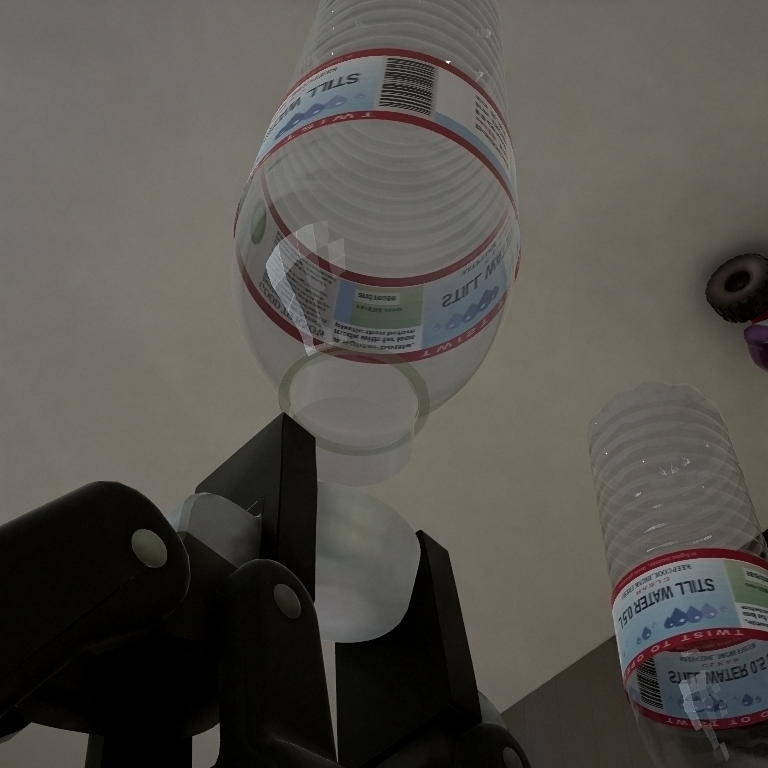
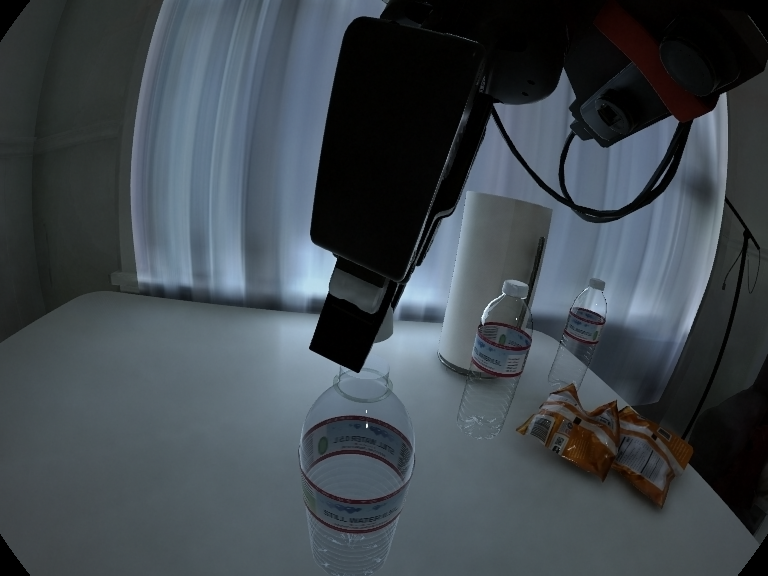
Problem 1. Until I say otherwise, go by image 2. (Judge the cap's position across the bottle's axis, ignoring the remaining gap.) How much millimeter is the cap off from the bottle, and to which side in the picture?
4 mm to the left
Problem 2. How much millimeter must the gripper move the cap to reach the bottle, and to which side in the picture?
4 mm to the right
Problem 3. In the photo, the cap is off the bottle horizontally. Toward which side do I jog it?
The right side
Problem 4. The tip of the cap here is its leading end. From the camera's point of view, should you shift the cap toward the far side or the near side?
The far side
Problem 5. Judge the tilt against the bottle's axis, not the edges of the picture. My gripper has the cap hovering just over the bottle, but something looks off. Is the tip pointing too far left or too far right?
Too far right.
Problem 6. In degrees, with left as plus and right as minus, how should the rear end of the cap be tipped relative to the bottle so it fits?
-5°
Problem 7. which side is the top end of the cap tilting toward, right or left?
left
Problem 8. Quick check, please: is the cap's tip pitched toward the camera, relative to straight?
Yes
